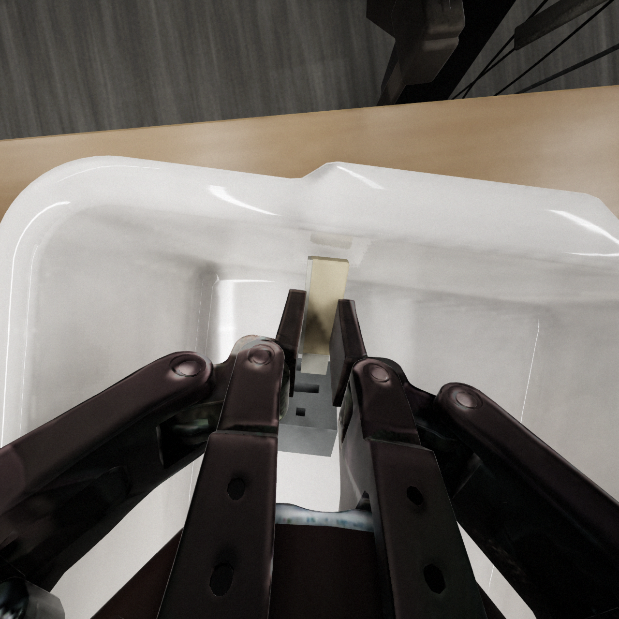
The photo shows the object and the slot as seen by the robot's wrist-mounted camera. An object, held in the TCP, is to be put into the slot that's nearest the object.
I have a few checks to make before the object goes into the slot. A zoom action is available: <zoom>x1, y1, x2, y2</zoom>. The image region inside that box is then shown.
<zoom>170, 240, 370, 440</zoom>
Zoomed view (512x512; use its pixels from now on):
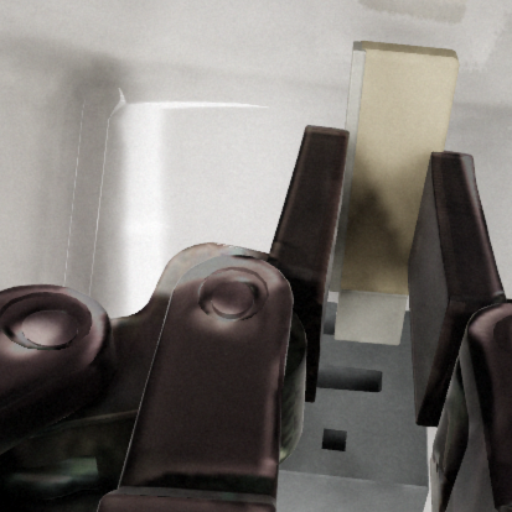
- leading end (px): [366, 337]
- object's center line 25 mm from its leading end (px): [382, 225]
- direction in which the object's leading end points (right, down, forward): [-0.09, 0.86, 0.50]
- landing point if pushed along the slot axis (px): [359, 389]
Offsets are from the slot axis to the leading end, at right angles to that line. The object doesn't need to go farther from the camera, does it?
Yes, it does.
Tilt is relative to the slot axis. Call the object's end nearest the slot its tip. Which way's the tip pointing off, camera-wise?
Toward the camera.
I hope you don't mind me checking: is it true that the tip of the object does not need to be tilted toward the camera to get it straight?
Yes
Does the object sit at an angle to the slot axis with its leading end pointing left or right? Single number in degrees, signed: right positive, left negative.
0.6
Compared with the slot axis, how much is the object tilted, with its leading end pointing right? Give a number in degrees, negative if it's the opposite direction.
0.6
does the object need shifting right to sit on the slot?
no
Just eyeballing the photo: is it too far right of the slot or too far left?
It's too far right.
